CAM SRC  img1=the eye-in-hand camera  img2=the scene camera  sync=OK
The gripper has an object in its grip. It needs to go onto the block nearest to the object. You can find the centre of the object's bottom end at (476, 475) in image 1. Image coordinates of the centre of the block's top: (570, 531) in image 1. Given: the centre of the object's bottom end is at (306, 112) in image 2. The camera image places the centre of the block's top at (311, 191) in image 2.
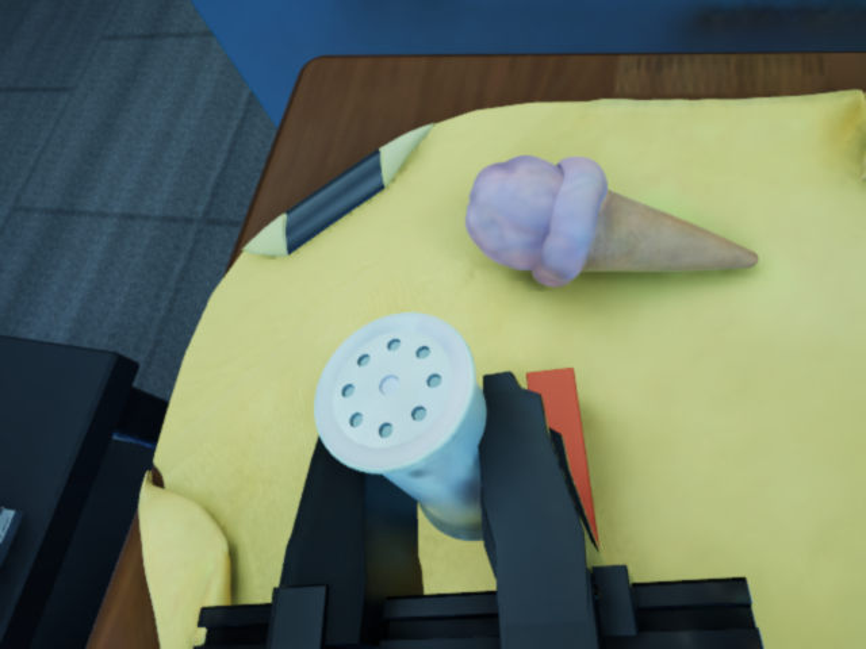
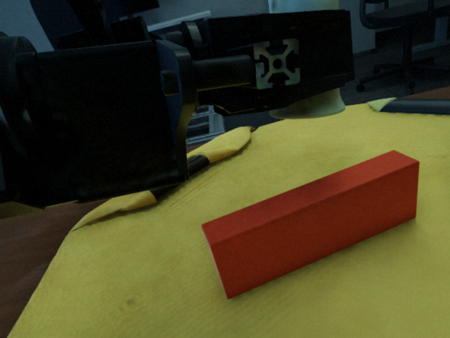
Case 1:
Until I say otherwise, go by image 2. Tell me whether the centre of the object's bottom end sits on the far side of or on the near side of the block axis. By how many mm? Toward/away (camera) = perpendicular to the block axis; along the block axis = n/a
far side, 23 mm

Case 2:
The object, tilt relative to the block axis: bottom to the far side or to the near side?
near side

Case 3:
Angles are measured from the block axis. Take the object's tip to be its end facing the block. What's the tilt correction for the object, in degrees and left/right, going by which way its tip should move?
5° right

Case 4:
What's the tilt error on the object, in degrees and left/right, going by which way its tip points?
5° left
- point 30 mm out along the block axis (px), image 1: (566, 520)
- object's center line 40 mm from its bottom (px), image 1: (411, 408)
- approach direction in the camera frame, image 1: [0.23, 0.38, 0.90]
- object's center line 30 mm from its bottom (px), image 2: (303, 33)
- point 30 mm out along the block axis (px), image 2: (303, 118)
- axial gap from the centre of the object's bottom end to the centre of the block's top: 24 mm
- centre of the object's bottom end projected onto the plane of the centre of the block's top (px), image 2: (312, 162)
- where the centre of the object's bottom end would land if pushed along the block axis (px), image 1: (490, 489)

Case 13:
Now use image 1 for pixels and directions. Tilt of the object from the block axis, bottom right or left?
right

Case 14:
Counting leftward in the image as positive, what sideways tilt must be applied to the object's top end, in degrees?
-7°

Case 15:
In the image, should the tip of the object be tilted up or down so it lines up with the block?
up

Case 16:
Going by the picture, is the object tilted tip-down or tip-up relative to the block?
tip-down
